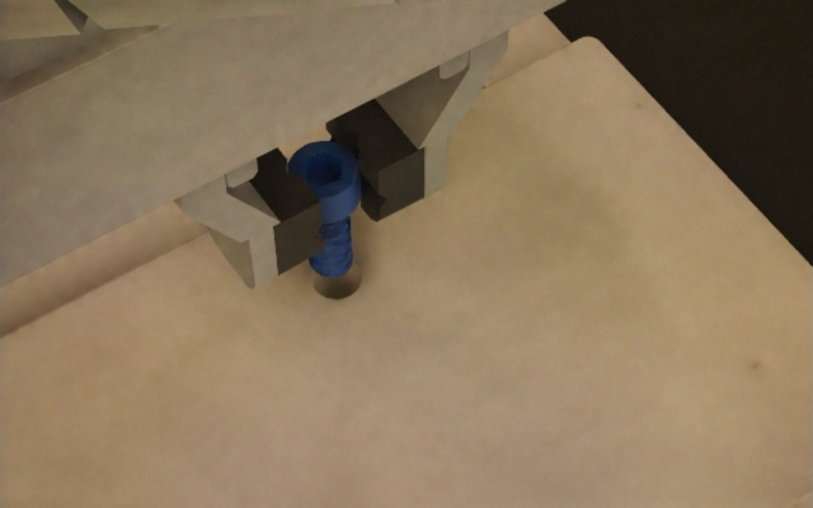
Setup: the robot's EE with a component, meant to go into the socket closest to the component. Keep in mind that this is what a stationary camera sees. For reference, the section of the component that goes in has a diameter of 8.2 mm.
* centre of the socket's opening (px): x=336, y=277
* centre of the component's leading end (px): x=330, y=260
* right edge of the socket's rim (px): x=360, y=275
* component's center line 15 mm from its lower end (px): x=326, y=212
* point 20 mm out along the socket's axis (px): x=332, y=214
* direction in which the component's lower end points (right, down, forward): [0.03, 0.57, 0.82]
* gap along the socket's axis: 2.2 mm
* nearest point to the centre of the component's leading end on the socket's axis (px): x=336, y=270
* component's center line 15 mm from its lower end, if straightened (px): x=327, y=212
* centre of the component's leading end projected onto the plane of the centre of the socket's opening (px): x=331, y=266

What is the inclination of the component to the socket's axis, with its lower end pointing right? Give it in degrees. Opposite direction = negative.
1

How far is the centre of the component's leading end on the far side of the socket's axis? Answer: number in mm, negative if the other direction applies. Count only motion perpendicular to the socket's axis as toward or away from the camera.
2.5
